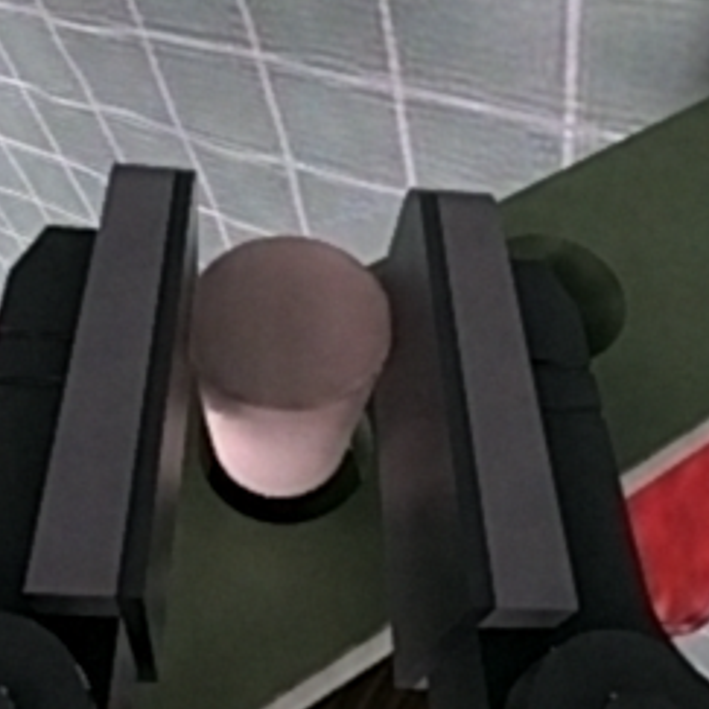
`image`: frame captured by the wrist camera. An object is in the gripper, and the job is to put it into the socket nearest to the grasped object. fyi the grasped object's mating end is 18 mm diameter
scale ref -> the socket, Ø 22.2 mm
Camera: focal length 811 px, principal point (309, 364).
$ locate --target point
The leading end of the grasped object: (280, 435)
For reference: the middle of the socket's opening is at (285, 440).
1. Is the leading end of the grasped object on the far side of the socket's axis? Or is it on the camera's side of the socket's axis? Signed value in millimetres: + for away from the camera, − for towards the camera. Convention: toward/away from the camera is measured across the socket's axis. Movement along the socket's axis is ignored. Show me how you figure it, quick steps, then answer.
Leading end at (280, 435), socket at (285, 440)
Gap along the axis ≈ 5.3 mm
Pushed straight in, it lands at (280, 453)
Its miss has a component of 12.9 px towards the camera
Scale that way ≈ 7.27 px/mm
Offset = 12.9 / 7.27 = 1.8 mm
=> -1.8

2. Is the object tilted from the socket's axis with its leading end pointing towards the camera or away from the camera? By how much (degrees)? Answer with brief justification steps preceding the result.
Leading end at (280, 435)
20 mm back along its center line: (286, 352)
If it were straight, that would be at (279, 352)
The difference has a component of 0.6 px away from the camera
At about 8.73 px/mm, that's 0.6 / 8.73 = 0.1 mm
Its back end leans asin(0.1 / 20) = 0° that way
=> 0°

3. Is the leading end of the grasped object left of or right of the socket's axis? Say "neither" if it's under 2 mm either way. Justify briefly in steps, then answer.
Leading end at (280, 435), socket at (285, 440)
Gap along the axis ≈ 5.3 mm
Pushed straight in, it lands at (280, 453)
Its miss has a component of 4.3 px left
Scale that way ≈ 7.88 px/mm
Offset = 4.3 / 7.88 = 0.5 mm
=> neither

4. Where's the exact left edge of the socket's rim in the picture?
(197, 440)

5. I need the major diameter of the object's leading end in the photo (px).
132 px

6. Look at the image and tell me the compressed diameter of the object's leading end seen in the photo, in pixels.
120 px

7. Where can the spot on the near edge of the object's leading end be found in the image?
(280, 498)

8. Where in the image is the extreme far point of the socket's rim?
(284, 363)

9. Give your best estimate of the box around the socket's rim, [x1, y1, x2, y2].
[197, 363, 372, 524]

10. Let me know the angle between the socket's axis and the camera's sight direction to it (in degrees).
24°

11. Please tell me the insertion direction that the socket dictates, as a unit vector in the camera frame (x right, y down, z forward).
[-0.03, 0.49, 0.87]
